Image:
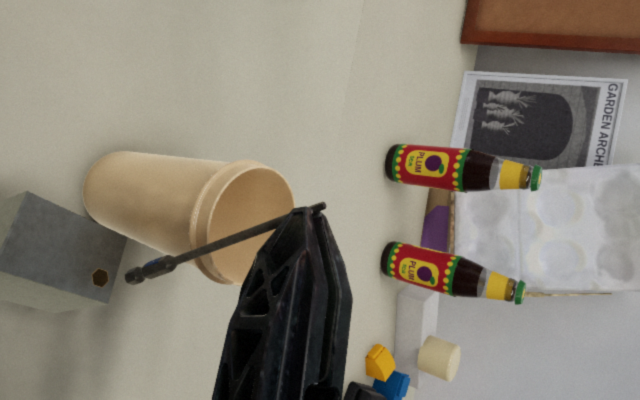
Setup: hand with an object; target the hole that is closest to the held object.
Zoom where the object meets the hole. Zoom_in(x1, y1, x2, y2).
zoom_in(50, 210, 190, 350)
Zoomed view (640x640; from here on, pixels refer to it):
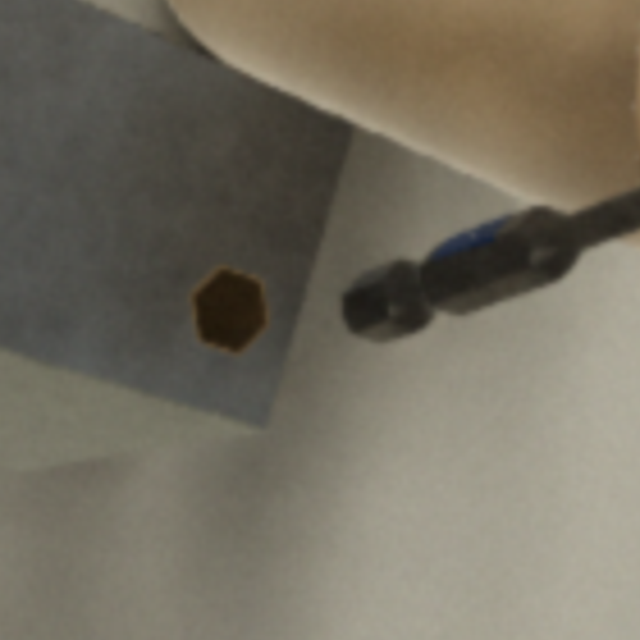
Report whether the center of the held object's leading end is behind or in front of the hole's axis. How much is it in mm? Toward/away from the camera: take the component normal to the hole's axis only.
4.0 mm behind
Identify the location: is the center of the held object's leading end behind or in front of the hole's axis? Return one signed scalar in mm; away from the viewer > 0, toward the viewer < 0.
4.0
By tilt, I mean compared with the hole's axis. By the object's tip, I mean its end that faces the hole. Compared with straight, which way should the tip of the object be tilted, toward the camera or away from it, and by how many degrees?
Toward the camera, 2°
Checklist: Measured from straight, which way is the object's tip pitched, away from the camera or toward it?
The tip is pitched 2° away from the camera.
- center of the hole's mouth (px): [230, 310]
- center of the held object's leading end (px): [367, 310]
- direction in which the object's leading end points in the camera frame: [-0.84, 0.32, 0.43]
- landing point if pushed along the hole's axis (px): [272, 329]
